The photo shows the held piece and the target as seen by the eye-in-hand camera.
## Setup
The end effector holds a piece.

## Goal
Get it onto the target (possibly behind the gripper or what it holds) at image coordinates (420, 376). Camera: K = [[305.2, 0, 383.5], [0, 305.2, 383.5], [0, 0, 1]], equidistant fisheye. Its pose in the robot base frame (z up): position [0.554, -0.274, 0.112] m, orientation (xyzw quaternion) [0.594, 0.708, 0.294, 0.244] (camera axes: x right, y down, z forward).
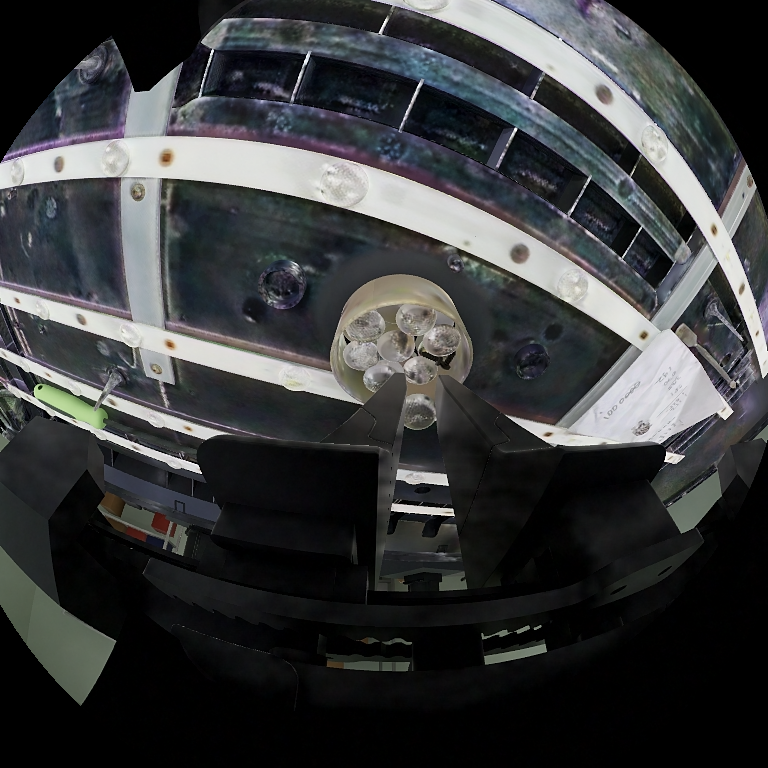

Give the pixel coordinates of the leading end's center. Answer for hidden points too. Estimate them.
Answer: (417, 410)
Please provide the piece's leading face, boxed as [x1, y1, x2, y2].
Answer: [397, 393, 437, 427]
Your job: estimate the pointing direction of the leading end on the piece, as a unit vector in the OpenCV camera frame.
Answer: [0.04, -0.42, 0.91]
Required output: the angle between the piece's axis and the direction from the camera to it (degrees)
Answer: 30
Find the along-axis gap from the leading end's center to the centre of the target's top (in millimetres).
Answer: 19.1
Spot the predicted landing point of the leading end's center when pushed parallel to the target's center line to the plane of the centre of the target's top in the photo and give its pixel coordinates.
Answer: (414, 377)
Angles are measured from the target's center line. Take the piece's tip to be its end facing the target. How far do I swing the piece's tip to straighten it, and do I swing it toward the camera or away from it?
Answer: 20°, toward the camera
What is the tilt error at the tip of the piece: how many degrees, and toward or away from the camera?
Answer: 20° away from the camera
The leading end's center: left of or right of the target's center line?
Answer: left
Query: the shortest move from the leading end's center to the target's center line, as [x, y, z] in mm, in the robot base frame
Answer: [-1.2, 2.7, 0.0]
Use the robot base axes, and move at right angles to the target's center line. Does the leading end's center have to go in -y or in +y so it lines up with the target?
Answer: +y
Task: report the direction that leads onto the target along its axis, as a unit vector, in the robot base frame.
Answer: [0.00, 0.00, -1.00]
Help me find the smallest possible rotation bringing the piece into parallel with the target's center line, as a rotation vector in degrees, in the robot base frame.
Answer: [-6, 19, 0]
